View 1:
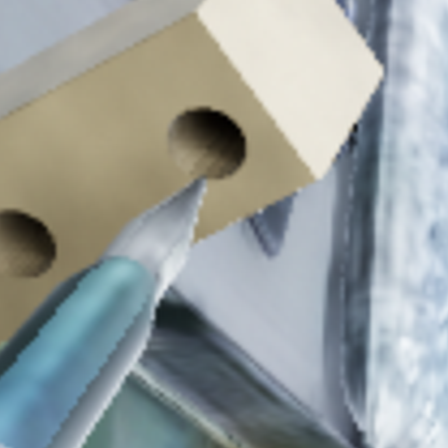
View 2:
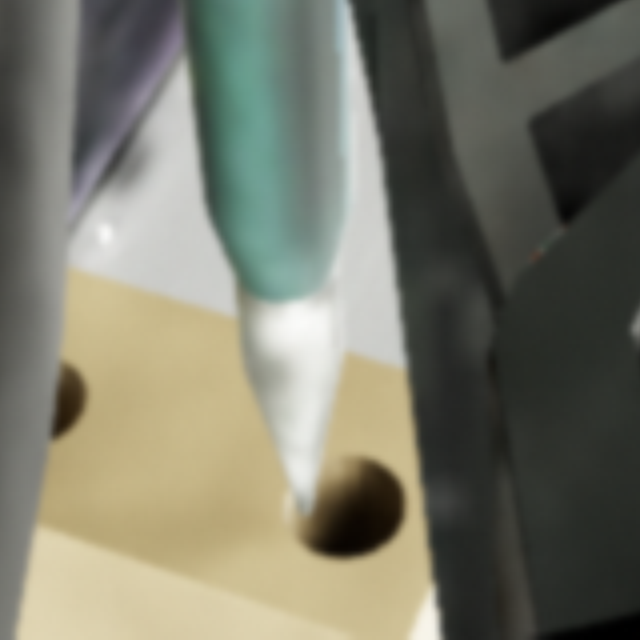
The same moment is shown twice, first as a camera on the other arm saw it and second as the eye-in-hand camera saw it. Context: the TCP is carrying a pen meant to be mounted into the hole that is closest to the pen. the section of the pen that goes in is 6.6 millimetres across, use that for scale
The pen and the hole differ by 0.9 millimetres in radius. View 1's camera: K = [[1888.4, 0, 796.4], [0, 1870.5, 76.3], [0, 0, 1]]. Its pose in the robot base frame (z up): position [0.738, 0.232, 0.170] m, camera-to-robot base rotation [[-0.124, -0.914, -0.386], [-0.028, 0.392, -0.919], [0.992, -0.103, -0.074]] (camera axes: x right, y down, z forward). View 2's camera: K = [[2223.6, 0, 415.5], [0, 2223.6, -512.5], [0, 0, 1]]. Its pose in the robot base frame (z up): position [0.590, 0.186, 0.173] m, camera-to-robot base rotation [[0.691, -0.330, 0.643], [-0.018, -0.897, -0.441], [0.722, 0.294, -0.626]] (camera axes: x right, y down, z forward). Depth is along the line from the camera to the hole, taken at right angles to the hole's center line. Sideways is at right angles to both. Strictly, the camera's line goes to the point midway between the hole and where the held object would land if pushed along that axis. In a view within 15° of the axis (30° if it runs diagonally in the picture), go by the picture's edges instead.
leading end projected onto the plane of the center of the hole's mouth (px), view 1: (208, 172)
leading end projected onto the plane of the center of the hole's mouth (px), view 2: (306, 529)
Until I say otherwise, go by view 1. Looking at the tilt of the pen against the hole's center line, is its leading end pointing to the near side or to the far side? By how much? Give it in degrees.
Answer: near side, 1 deg
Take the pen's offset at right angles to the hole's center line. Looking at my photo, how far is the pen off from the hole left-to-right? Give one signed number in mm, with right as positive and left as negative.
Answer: +1.9 mm
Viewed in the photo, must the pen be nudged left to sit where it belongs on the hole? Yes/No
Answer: Yes
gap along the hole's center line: 2.0 mm
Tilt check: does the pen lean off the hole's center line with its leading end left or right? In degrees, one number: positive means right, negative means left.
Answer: 1
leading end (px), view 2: (304, 509)
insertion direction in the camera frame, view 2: [0.02, 0.90, 0.44]
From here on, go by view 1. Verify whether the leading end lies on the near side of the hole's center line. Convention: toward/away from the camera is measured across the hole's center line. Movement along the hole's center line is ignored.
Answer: no
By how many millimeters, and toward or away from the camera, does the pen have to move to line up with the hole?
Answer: 2.7 mm toward the camera.
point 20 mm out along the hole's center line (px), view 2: (335, 294)
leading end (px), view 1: (202, 180)
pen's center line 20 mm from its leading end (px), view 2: (287, 291)
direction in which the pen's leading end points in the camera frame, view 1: [0.05, -0.40, 0.92]
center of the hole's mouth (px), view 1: (206, 144)
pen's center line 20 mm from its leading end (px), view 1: (131, 273)
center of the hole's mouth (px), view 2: (345, 505)
